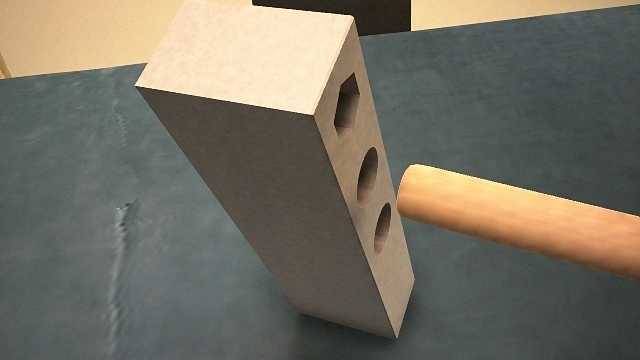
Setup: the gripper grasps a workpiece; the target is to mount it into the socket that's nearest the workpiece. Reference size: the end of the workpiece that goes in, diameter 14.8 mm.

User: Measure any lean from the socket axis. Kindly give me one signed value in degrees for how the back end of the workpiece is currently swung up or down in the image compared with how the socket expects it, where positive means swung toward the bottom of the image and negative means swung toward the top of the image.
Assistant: +3°
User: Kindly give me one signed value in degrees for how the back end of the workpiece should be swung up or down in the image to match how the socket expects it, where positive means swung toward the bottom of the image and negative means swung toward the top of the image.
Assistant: -3°
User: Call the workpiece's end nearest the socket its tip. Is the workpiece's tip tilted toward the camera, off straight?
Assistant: Yes.
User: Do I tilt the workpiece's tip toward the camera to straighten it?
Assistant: No.
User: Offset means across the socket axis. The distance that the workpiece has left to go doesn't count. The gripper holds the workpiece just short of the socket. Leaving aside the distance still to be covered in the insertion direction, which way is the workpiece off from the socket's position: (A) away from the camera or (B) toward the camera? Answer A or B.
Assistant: B
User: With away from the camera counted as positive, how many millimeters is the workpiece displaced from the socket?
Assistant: -3.4 mm
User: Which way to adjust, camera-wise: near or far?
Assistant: Far.
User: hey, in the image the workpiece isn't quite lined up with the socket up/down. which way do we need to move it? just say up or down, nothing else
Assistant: up
